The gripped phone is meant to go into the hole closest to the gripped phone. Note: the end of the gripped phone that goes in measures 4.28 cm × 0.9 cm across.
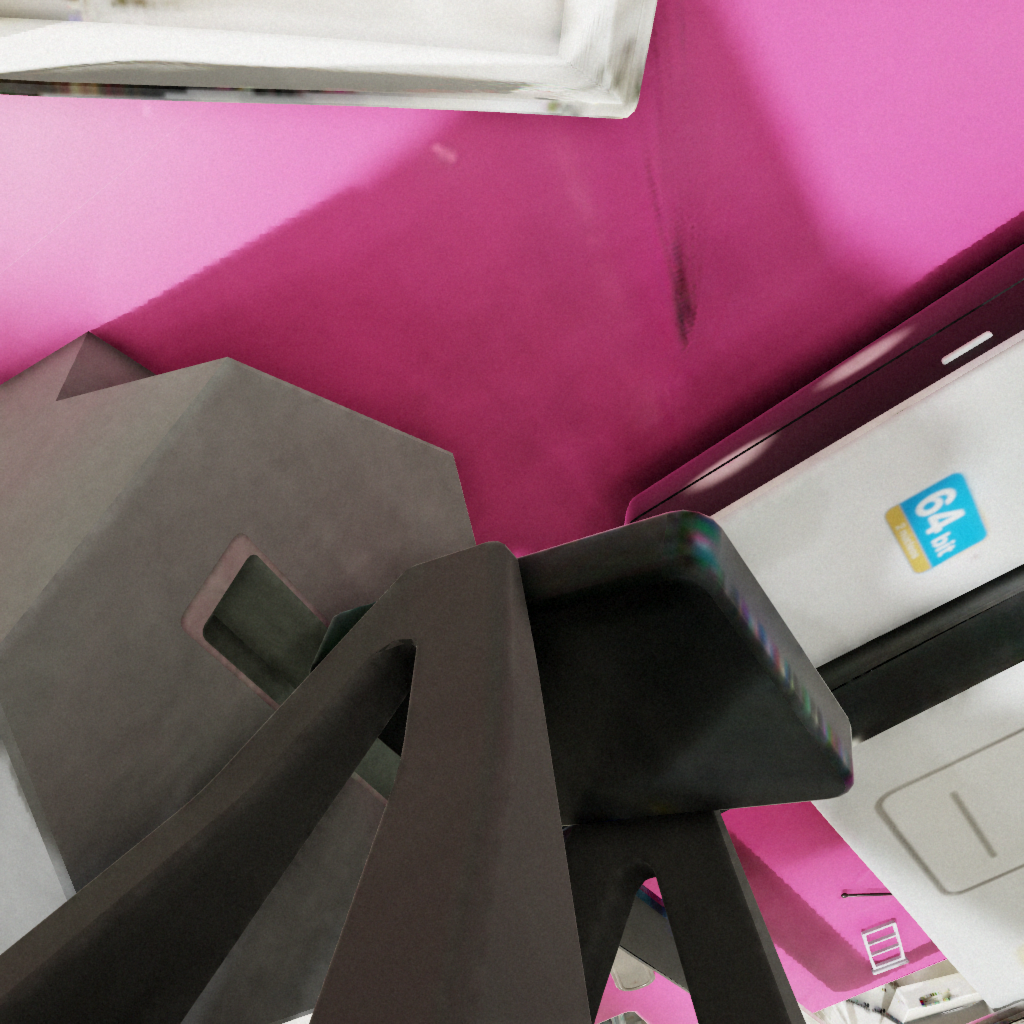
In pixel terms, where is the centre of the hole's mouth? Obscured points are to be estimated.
[333, 693]
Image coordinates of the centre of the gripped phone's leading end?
[410, 733]
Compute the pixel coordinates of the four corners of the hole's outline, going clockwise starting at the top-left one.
[252, 550], [435, 737], [403, 814], [198, 634]
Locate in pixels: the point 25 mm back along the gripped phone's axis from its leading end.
[560, 704]
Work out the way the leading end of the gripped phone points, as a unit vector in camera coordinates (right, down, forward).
[-0.81, 0.27, 0.53]
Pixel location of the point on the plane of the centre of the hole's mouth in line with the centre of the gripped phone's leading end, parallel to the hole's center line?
[362, 729]
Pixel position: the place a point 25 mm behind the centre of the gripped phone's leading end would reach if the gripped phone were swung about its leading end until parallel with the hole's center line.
[566, 745]
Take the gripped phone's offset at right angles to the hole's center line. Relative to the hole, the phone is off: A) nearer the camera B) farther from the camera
B
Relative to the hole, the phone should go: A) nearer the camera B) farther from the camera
A
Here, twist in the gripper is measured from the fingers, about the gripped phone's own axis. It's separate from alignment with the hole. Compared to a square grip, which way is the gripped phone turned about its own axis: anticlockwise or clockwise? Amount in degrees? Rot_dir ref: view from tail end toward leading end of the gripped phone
1° clockwise
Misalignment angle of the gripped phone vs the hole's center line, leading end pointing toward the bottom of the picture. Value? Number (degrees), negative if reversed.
11
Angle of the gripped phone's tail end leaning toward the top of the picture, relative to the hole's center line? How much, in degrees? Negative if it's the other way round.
11
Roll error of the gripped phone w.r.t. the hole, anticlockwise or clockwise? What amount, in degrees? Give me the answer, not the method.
1° clockwise
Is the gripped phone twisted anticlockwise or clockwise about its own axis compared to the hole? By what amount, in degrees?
1° clockwise
